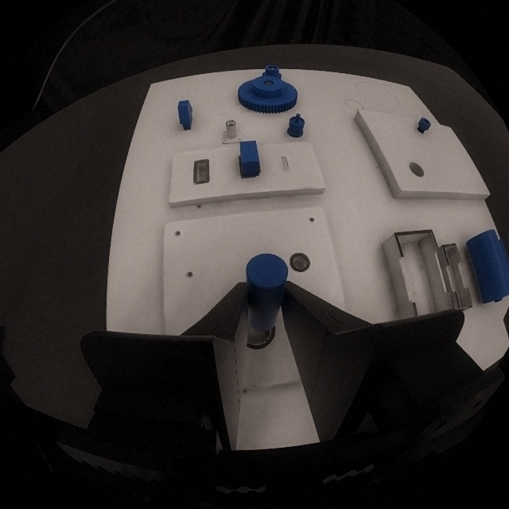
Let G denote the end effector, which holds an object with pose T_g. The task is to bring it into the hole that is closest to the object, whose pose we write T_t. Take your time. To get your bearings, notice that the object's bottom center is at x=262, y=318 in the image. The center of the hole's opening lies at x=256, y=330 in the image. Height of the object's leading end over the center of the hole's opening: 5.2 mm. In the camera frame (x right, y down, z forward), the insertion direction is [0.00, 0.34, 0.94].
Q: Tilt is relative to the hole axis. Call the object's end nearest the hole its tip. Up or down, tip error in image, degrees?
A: Down 17°
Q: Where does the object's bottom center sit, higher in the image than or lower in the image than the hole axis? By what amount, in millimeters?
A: higher, 7 mm
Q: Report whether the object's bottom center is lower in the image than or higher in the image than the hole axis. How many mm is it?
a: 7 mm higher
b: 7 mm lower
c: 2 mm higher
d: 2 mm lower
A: a
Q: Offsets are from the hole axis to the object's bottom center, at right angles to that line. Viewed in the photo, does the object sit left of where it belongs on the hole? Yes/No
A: No
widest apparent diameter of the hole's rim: 30 px
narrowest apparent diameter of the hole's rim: 29 px
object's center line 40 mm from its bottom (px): x=265, y=282
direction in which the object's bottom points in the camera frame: [-0.01, 0.60, 0.80]
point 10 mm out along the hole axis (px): x=256, y=329
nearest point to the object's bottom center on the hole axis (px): x=256, y=330
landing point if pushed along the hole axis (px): x=262, y=319
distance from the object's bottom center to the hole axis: 7 mm
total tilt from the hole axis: 17°
